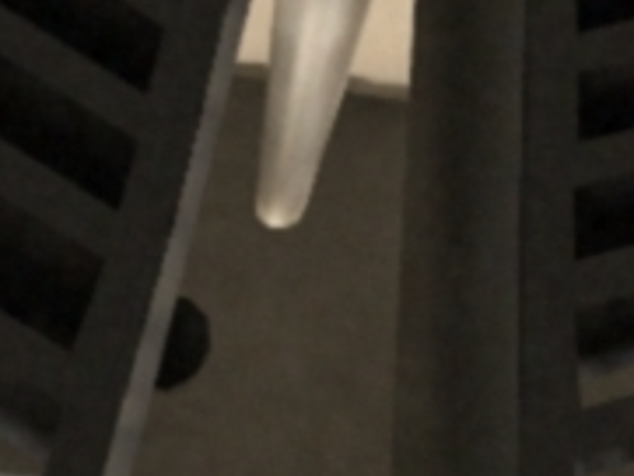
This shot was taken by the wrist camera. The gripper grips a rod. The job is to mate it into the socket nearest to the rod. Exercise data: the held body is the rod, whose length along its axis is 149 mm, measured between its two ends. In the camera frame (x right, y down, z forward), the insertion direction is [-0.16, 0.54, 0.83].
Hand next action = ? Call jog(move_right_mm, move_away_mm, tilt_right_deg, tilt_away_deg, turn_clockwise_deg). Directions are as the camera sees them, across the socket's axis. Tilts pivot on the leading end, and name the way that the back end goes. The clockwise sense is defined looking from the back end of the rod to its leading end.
jog(-8.2, -3.4, 0, 0, 0)
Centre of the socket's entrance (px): (163, 341)
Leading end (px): (279, 204)
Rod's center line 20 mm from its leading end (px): (302, 97)
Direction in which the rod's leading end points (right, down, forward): [-0.16, 0.54, 0.83]
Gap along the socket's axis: 28.9 mm
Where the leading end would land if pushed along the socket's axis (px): (254, 318)
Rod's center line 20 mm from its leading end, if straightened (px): (303, 98)
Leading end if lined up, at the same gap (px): (172, 229)
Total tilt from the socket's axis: 0°
